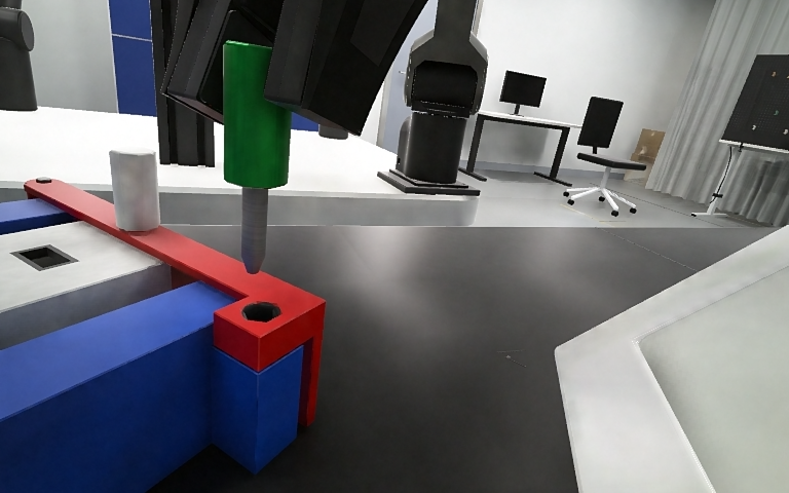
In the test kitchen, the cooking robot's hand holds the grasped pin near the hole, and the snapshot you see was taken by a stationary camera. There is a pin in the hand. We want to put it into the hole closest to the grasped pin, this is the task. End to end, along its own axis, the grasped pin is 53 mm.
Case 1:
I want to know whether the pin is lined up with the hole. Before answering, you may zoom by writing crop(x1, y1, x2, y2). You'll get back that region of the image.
crop(130, 160, 350, 380)
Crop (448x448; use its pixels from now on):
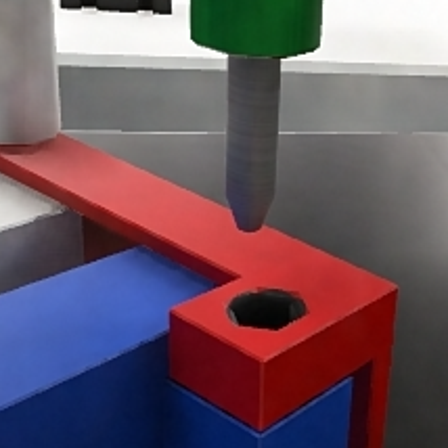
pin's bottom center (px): [249, 228]
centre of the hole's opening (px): [266, 307]
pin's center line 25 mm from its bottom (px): [255, 34]
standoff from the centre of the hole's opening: 7.6 mm
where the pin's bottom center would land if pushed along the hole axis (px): [248, 282]
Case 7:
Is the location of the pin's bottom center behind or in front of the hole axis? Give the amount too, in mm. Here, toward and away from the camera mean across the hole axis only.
behind, 6.4 mm
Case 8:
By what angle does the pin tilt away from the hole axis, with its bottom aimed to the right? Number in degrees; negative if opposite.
-0.3
